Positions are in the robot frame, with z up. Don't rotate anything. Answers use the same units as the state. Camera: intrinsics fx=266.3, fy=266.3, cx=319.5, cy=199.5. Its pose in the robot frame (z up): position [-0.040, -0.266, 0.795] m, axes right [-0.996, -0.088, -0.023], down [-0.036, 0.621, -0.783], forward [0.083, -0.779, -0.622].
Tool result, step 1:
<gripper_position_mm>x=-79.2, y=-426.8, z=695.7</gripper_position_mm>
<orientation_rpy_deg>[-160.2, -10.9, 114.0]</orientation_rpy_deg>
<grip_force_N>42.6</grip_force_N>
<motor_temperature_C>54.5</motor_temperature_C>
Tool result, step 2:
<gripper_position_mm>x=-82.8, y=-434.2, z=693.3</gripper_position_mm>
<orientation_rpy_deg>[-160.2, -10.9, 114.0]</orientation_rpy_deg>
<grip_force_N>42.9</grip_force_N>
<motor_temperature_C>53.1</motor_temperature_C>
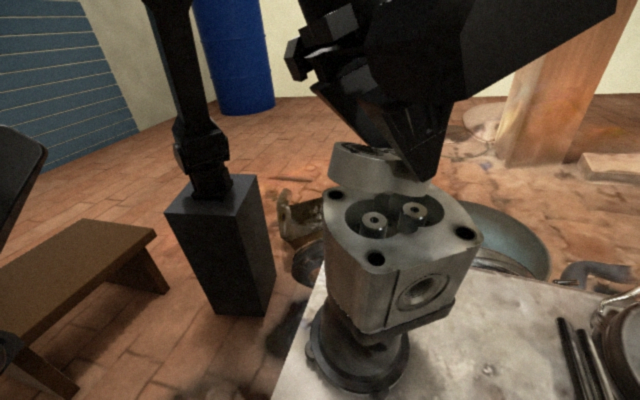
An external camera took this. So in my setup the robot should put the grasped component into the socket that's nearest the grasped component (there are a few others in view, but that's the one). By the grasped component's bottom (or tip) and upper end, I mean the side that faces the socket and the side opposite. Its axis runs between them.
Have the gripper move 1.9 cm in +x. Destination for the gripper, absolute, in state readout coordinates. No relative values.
x=-63.8, y=-434.2, z=693.3
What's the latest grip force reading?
42.9 N
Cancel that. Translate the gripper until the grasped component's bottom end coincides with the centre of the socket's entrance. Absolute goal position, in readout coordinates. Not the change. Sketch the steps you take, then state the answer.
Now at x=-82.8, y=-434.2, z=693.3
Move by x=-14.2, y=5.6, z=-21.1
x: -82.8 - 14.2 = -97.0
y: -434.2 + 5.6 = -428.6
z: 693.3 - 21.1 = 672.2
Final answer: x=-97.0, y=-428.6, z=672.2
